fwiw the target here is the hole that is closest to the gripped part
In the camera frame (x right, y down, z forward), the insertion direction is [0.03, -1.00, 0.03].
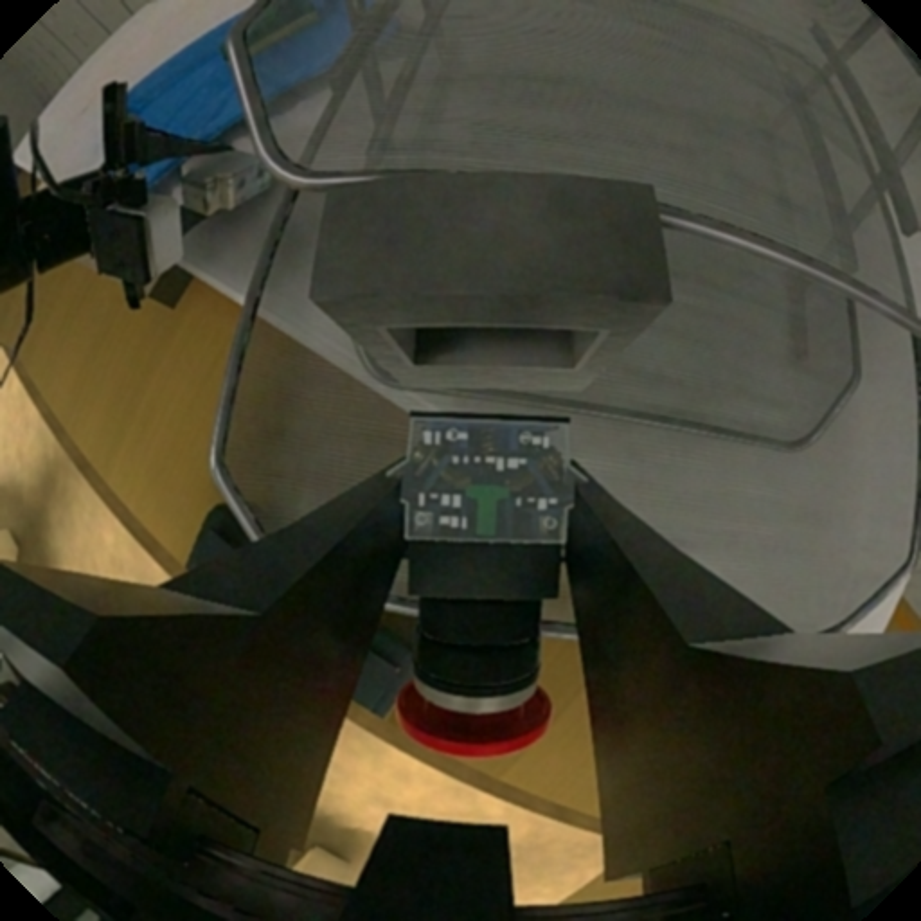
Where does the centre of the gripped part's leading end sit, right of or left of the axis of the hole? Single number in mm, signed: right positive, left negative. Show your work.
Leading end at [486, 422], hole at [493, 349]
Gap along the axis ≈ 17.3 mm
Pushed straight in, it lands at [488, 348]
Its miss has a component of 5.3 px left
Scale that way ≈ 4.3 px/mm
Offset = 5.3 / 4.3 = 1.2 mm
So: -1.2
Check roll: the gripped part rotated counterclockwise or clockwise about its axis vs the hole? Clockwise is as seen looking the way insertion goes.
Clockwise
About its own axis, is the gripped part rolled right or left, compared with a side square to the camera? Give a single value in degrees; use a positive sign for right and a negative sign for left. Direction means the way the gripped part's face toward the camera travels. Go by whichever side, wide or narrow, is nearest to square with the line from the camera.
4
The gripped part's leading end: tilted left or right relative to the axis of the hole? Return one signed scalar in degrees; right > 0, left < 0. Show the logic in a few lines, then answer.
Leading end at [486, 422]
50 mm back along its center line: [477, 636]
If it were straight, that would be at [478, 636]
The difference has a component of 1.0 px left
At about 4.25 px/mm, that's 1.0 / 4.25 = 0.2 mm
Its tail end leans asin(0.2 / 50) = 0° that way
So: 0
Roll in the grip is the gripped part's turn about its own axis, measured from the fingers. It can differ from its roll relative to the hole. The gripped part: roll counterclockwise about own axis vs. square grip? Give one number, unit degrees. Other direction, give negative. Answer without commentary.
-4
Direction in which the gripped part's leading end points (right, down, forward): [0.04, -1.00, 0.03]
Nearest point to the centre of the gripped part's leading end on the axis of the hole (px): [491, 422]
